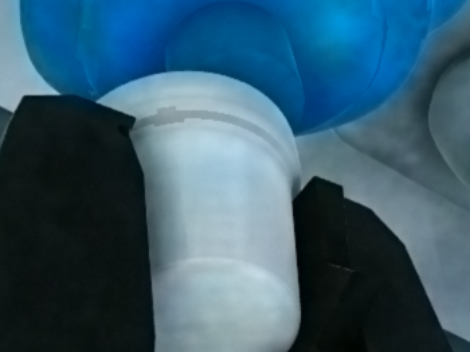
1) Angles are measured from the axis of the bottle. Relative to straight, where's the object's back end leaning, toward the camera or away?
It's leaning away from the camera.
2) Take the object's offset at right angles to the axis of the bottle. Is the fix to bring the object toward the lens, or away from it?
Away from the lens, 2.7 mm.
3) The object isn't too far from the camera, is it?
No, it isn't.
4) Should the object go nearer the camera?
No
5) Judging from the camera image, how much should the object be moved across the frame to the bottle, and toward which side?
7.5 mm toward the right
